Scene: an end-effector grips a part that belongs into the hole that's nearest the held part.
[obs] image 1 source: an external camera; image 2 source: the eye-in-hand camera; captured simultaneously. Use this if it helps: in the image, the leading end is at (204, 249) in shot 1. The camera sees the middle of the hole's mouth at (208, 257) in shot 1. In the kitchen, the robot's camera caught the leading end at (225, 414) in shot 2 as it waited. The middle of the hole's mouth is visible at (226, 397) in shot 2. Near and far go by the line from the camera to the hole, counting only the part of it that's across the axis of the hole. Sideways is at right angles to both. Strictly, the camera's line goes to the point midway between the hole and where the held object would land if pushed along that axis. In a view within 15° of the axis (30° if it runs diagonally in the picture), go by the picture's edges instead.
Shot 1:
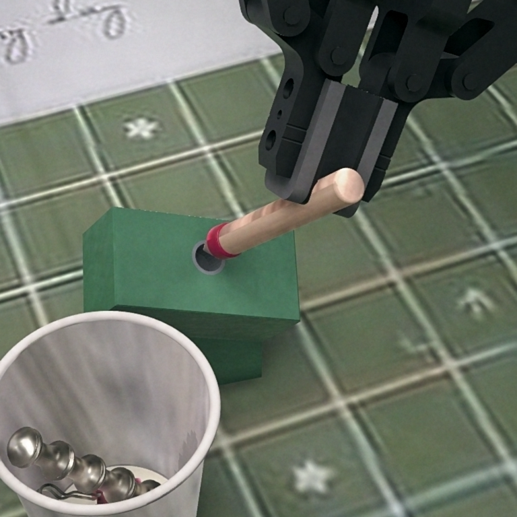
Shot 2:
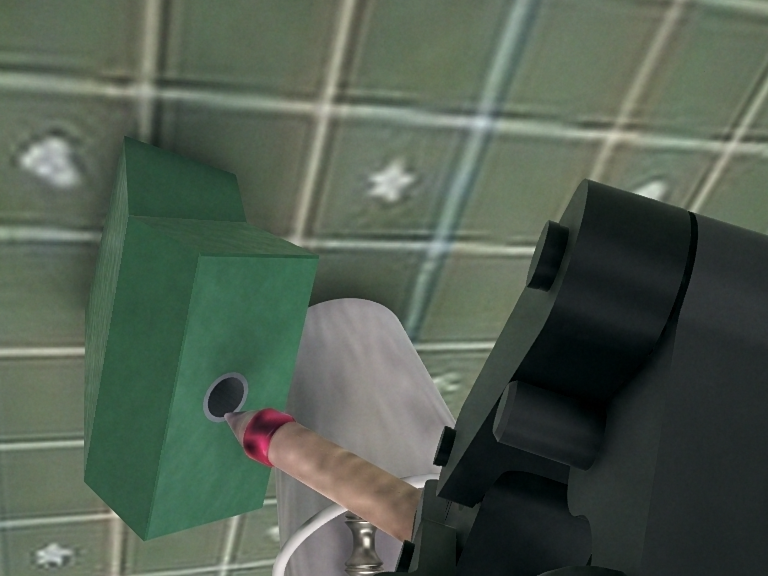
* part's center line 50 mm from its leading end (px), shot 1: (277, 217)
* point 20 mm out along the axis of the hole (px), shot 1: (234, 239)
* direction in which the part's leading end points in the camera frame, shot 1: [-0.49, 0.19, 0.85]
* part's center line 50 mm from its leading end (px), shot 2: (393, 507)
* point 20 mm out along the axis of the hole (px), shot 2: (278, 434)
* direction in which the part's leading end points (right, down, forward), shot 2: [-0.79, -0.29, 0.55]
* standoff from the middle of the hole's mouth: 3.0 mm
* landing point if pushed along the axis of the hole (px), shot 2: (218, 409)
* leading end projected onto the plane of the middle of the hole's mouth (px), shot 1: (200, 252)
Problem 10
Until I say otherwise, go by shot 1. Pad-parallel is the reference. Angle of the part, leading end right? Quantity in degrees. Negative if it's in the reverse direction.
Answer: -0.9
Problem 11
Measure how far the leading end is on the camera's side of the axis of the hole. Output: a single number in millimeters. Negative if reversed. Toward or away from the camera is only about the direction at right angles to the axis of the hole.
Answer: 1.4
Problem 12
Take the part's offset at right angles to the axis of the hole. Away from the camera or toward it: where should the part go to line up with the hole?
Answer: Away from it
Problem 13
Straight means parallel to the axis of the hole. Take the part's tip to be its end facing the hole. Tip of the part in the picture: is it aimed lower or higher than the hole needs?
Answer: higher
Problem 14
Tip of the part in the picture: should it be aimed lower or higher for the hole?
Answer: lower
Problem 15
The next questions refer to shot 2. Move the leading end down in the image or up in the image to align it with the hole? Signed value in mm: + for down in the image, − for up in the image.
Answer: -3.4
